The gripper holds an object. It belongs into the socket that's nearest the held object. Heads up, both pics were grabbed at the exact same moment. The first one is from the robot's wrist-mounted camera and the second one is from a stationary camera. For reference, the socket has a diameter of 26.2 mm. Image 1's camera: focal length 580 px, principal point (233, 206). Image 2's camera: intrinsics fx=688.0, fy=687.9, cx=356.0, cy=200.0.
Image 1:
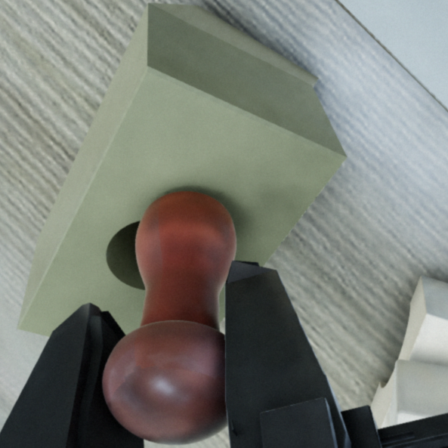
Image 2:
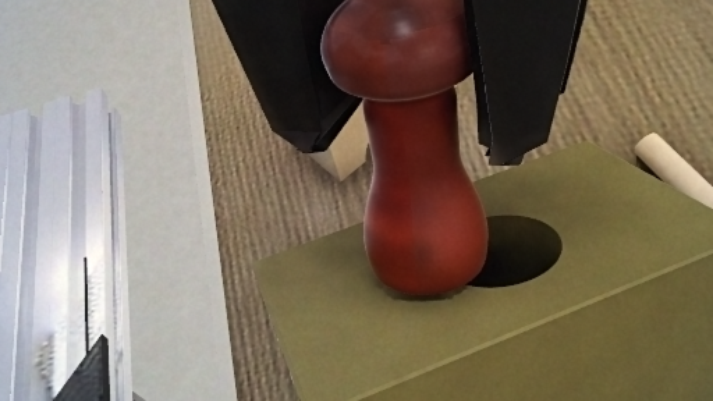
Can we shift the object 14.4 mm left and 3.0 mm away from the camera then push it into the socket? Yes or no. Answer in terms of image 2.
No. That move goes the wrong way. Tilt the object's back end 4° left and 4° away from the camera, pivoting on its leading end. Move the object 14.4 mm right and 3.0 mm away from the camera. Then push it straight in.
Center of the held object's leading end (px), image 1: (187, 226)
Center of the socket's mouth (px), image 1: (155, 256)
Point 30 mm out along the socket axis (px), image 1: (156, 344)
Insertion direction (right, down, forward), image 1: [-0.11, -0.61, 0.79]
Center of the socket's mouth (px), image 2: (497, 248)
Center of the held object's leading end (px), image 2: (428, 258)
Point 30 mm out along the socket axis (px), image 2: (478, 118)
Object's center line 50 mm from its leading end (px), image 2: (400, 25)
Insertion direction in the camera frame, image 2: [0.22, 0.85, 0.48]
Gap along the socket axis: 2.3 mm
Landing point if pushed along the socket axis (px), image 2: (430, 267)
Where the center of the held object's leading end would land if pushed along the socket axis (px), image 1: (187, 221)
